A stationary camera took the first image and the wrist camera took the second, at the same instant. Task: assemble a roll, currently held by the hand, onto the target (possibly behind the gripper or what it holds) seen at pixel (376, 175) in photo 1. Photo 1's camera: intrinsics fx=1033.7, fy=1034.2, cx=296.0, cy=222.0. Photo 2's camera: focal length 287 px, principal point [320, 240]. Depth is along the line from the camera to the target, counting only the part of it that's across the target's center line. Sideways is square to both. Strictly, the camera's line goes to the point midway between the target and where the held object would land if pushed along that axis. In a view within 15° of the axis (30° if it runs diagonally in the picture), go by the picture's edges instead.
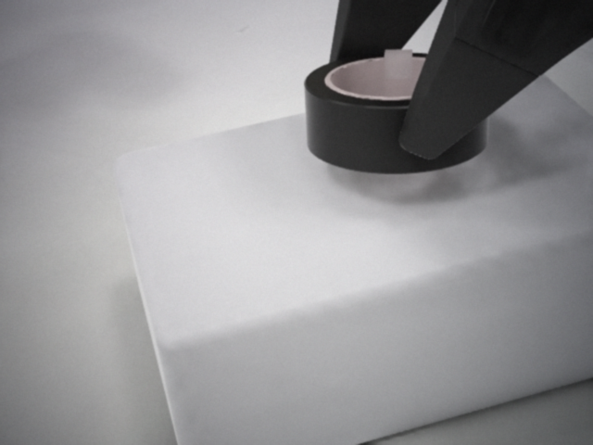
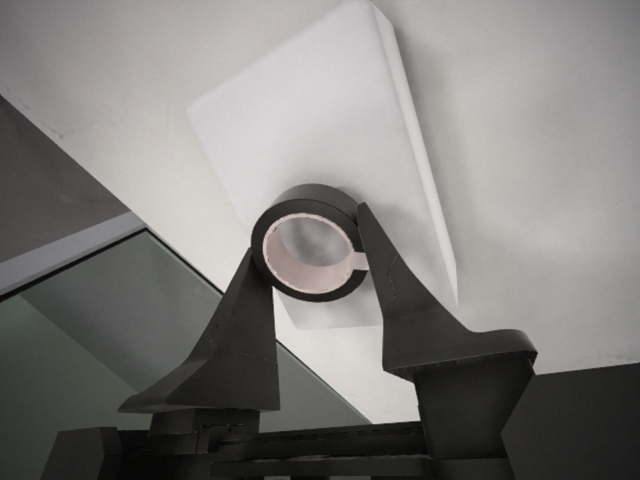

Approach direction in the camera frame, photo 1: [0.11, 0.82, 0.56]
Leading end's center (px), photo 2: [316, 235]
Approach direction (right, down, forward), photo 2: [0.35, -0.44, 0.83]
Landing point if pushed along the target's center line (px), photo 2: [323, 226]
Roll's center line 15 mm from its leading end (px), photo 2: [310, 250]
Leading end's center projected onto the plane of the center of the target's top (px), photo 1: [398, 170]
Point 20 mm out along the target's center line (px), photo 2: [303, 230]
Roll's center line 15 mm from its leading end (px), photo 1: [396, 93]
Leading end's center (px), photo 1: [396, 141]
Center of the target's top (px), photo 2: [318, 214]
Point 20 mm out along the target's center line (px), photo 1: [372, 117]
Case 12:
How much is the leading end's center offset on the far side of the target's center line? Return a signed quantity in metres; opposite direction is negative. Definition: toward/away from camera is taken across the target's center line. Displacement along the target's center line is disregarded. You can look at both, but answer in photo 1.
0.002
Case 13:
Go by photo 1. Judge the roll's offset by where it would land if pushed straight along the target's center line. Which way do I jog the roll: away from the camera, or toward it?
toward
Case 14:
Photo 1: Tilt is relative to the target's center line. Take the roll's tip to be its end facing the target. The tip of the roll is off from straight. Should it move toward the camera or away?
away
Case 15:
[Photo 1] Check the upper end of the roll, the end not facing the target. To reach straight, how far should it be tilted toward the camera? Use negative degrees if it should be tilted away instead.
9°
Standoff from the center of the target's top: 0.010 m
